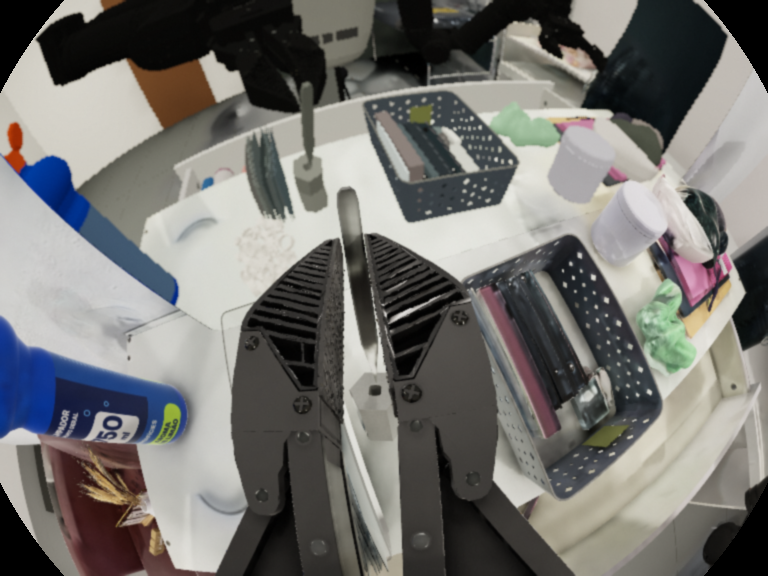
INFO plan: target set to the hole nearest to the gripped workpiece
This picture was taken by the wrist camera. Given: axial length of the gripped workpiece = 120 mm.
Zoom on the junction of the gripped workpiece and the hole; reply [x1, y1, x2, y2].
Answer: [330, 320, 430, 420]
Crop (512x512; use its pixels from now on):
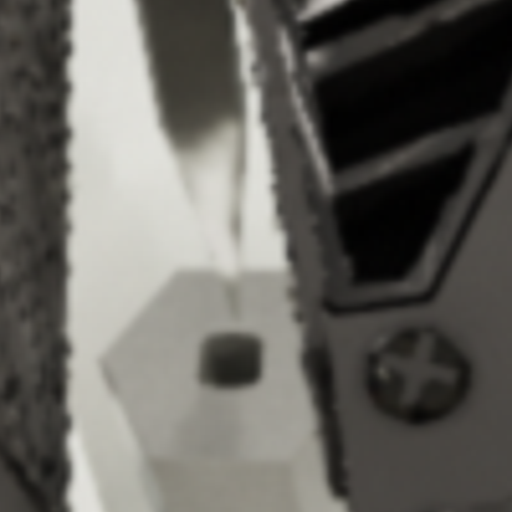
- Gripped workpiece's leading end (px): [236, 299]
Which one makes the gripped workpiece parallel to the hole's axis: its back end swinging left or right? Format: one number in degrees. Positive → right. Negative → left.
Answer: -1
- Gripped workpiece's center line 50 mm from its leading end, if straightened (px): [174, 3]
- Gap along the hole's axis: 9 mm
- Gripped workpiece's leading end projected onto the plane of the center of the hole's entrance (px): [245, 341]
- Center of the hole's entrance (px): [230, 360]
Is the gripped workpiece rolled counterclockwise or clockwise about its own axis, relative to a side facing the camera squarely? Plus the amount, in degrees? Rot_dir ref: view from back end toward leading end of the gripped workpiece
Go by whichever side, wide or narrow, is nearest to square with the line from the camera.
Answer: Can't tell exactly from this view: probably between 12° clockwise and 16° counterclockwise. A closer look or another angle would help.
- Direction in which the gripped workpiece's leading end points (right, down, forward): [0.08, 0.79, 0.61]
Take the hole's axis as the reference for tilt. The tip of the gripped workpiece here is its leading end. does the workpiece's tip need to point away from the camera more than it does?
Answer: no
